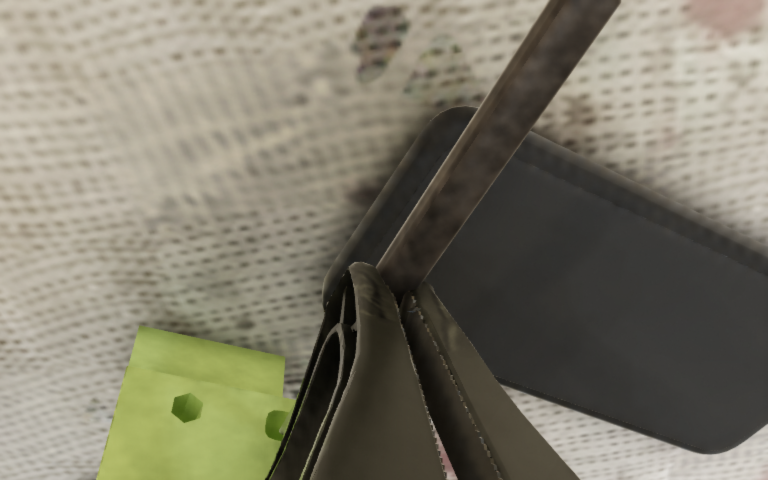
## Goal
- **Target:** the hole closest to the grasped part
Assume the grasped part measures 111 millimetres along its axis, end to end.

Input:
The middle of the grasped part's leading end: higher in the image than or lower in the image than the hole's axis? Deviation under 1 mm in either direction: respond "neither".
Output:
lower

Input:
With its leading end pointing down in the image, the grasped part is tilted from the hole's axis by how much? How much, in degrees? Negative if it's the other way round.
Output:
+9

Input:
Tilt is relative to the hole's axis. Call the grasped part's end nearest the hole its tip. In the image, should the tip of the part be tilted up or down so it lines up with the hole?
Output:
up

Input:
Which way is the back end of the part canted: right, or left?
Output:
It's canted right.

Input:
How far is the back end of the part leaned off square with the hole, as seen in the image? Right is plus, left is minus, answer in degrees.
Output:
5°
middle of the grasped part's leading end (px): (291, 433)
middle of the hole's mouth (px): (284, 426)
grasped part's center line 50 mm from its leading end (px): (393, 282)
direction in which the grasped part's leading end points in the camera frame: [-0.43, 0.68, 0.60]
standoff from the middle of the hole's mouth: 3.2 mm
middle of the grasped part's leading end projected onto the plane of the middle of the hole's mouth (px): (287, 439)
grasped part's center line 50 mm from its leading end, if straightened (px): (370, 313)
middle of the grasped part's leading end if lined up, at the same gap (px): (288, 420)
